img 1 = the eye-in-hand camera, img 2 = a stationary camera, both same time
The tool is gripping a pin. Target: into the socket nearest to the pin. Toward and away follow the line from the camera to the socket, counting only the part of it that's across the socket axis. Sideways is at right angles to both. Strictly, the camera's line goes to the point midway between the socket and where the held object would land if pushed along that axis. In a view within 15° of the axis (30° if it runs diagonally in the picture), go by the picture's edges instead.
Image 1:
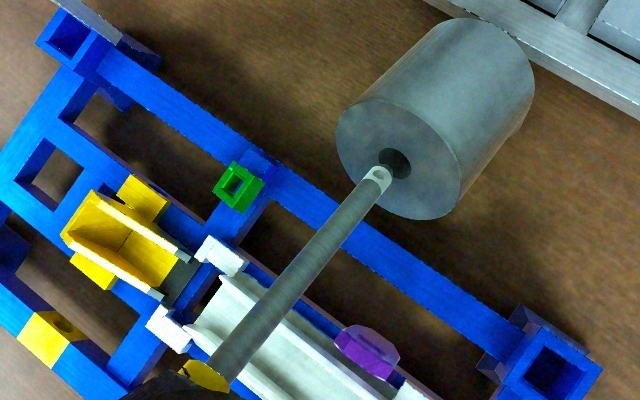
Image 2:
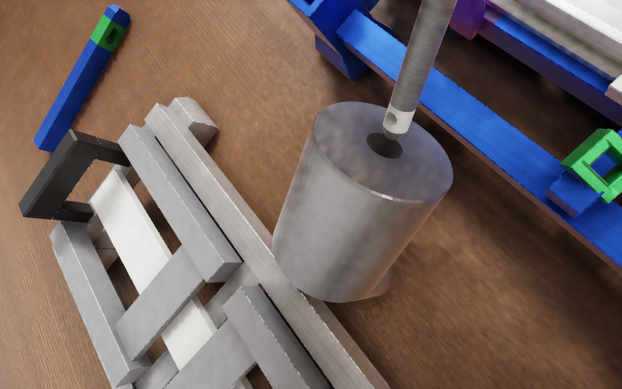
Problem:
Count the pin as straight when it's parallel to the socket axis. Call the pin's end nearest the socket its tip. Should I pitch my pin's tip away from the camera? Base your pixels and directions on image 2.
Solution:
No.
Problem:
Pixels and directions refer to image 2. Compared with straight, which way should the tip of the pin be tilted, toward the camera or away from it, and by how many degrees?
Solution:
Toward the camera, 5.9°
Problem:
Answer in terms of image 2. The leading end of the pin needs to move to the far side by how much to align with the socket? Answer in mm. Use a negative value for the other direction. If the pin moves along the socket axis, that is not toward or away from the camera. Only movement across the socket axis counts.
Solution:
0.4
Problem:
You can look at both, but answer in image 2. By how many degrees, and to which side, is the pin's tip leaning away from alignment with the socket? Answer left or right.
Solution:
7.5 degrees, right
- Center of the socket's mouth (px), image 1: (394, 163)
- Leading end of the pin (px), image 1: (385, 170)
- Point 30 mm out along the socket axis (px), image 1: (337, 226)
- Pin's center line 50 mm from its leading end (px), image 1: (298, 275)
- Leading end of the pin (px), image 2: (392, 135)
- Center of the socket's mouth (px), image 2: (384, 145)
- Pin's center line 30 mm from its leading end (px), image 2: (428, 31)
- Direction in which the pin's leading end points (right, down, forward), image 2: [-0.12, 0.67, 0.73]
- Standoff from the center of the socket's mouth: 4.1 mm
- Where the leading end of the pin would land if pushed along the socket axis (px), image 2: (386, 146)
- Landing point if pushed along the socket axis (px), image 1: (392, 162)
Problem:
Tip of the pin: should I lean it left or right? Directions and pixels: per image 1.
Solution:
Right.
